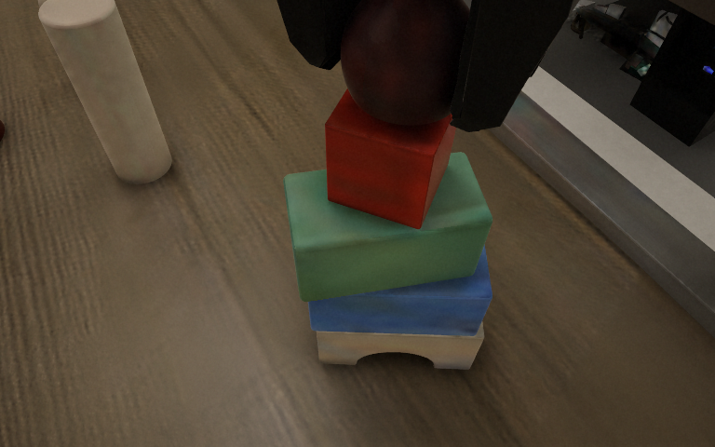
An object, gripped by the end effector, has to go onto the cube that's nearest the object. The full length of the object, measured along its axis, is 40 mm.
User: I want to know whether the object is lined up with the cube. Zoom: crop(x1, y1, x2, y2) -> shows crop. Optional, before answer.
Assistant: crop(220, 0, 530, 310)
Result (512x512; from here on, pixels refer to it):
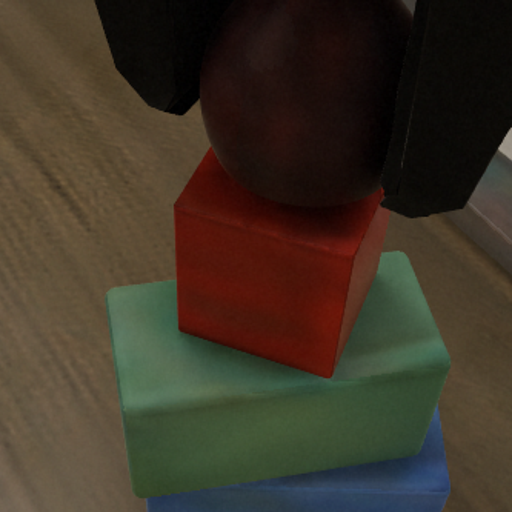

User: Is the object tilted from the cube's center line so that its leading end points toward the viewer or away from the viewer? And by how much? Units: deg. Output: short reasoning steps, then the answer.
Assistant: If it were straight, the object would be seen about 53° from end-on
It's seen about 53° from end-on
Its rear end leans 53 - 53 = 0°
Answer: 0°
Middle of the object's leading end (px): (307, 144)
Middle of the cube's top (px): (292, 174)
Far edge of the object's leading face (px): (312, 88)
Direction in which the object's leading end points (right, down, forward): [-0.03, 0.62, 0.79]
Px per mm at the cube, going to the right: 6.5
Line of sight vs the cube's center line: 51°
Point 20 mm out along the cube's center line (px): (304, 57)
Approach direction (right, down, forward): [-0.02, 0.62, 0.78]
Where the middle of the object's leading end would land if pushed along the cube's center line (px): (303, 174)
